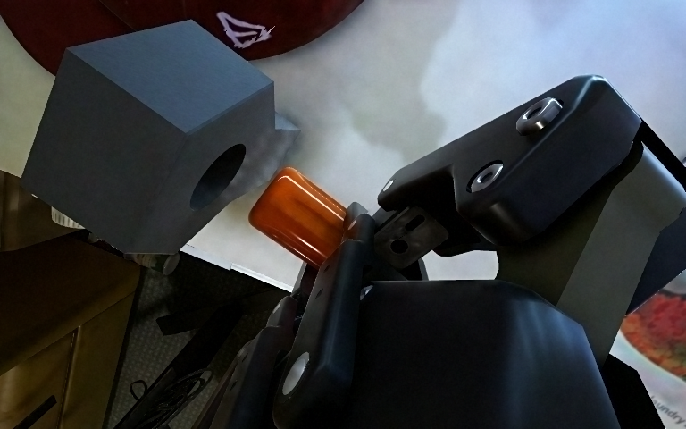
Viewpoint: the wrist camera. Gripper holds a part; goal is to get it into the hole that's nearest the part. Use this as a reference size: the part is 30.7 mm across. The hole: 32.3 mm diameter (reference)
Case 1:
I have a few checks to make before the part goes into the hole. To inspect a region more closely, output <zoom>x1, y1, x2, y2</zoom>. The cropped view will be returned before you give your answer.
<zoom>150, 0, 420, 270</zoom>
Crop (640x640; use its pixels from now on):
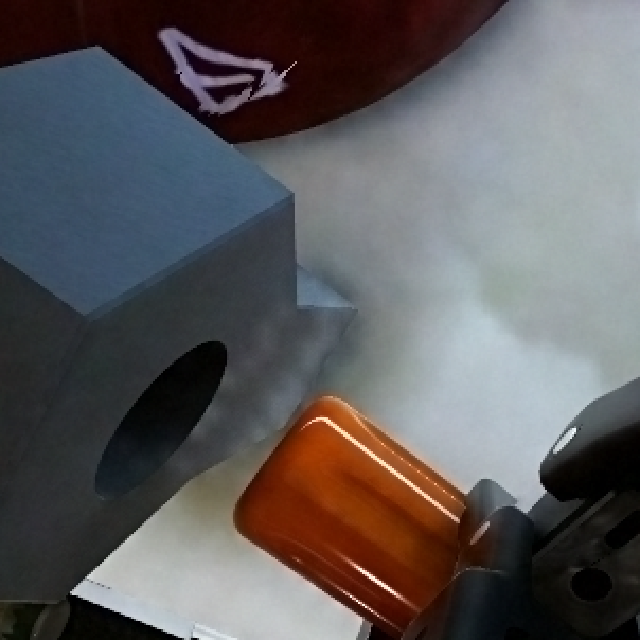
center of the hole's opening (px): (165, 421)
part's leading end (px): (273, 454)
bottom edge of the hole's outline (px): (104, 499)
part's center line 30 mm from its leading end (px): (404, 547)
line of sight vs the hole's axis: 73°
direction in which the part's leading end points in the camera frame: [-0.78, -0.59, -0.21]
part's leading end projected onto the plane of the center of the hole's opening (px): (200, 402)

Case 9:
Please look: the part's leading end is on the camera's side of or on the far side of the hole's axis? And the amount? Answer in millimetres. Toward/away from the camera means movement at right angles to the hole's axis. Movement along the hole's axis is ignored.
far side, 9.1 mm

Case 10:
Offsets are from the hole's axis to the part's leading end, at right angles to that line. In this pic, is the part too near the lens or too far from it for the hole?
Too far

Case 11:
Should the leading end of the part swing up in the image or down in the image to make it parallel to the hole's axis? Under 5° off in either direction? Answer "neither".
neither

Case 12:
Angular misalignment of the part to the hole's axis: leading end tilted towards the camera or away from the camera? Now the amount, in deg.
towards, 7°
